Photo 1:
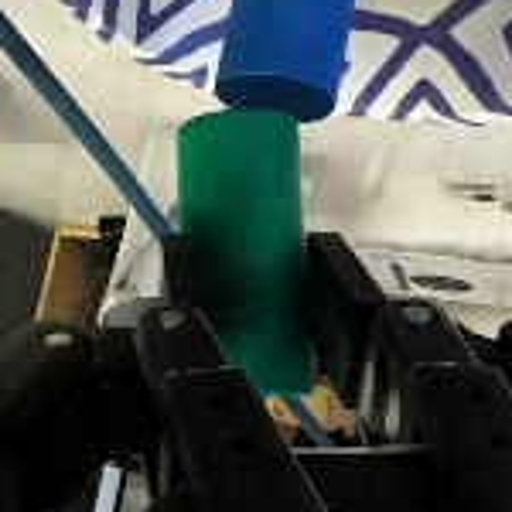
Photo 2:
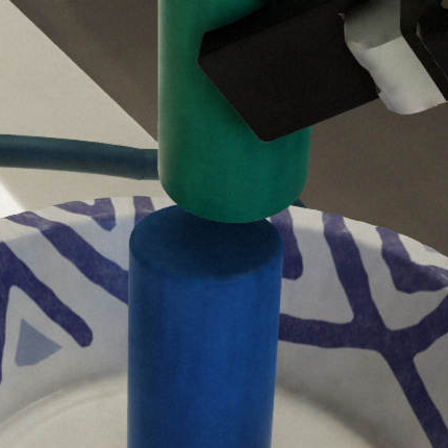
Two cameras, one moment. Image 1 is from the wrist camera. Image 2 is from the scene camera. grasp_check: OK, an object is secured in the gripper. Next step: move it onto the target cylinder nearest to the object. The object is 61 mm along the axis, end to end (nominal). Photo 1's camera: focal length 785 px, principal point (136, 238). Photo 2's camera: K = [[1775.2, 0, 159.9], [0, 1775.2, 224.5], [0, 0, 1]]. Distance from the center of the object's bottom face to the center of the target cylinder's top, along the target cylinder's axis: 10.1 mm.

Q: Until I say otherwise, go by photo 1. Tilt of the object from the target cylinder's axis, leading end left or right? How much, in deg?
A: left, 14°
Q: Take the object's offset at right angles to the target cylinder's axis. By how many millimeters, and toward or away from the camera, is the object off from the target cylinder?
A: 4.6 mm toward the camera.
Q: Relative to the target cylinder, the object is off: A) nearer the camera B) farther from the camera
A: A
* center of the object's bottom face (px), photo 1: (236, 129)
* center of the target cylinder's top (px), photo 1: (273, 101)
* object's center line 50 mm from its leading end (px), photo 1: (246, 346)
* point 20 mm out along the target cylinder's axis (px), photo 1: (257, 181)
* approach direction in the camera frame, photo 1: [0.22, -0.96, 0.18]
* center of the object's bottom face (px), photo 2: (232, 173)
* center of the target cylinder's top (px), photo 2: (206, 238)
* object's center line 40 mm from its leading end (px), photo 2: (239, 3)
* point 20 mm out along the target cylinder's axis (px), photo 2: (208, 144)
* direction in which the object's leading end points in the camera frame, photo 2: [0.00, 0.72, 0.70]
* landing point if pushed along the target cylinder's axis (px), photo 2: (231, 219)
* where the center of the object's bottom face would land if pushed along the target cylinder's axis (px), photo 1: (244, 88)
